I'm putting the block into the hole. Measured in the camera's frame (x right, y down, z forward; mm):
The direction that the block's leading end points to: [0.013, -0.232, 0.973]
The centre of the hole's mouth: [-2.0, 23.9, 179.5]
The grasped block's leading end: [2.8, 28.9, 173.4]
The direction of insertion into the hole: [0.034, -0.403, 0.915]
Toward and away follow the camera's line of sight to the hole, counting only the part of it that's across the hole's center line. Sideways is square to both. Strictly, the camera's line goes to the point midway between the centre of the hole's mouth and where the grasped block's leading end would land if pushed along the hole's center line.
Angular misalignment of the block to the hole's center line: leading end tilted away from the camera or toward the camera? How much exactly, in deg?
10° away

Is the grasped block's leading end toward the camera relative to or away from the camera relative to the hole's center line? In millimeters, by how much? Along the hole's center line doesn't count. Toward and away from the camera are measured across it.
2 mm away

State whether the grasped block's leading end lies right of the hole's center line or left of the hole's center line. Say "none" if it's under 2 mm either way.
right

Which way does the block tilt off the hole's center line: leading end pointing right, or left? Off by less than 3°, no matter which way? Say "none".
none
